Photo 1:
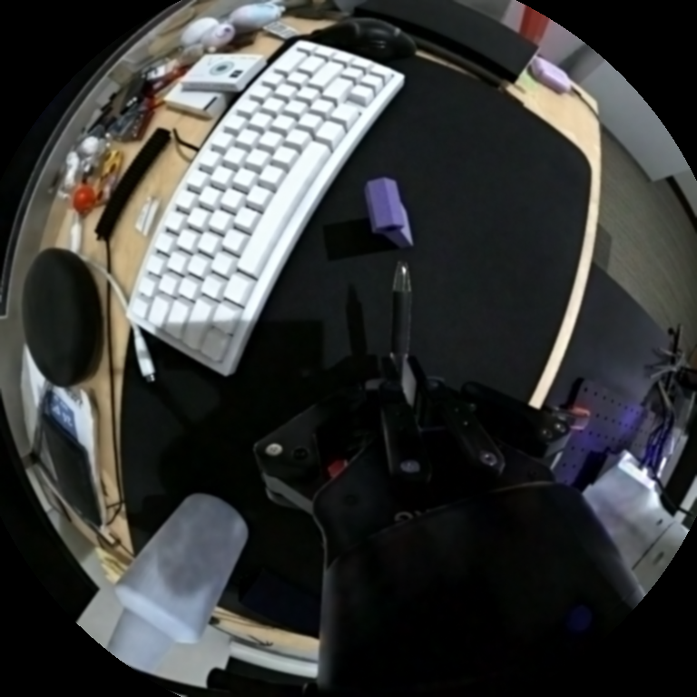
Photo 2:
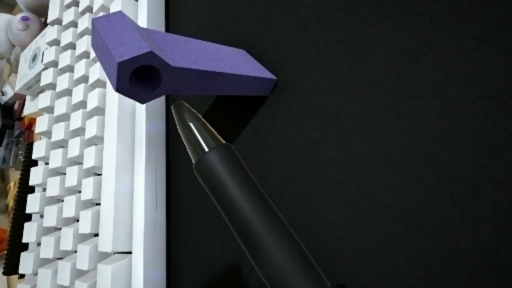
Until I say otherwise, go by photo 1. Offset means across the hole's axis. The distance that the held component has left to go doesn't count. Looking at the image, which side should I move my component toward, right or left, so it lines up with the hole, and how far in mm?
Left, 4.4 mm

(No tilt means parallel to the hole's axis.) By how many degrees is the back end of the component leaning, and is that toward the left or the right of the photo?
10°, toward the left.

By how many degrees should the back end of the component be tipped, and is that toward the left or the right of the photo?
10°, toward the right.

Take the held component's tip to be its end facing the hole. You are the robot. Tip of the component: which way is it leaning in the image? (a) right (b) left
a

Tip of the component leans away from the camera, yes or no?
No

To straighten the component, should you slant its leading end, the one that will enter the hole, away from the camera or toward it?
away

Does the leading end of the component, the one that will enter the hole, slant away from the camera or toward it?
toward
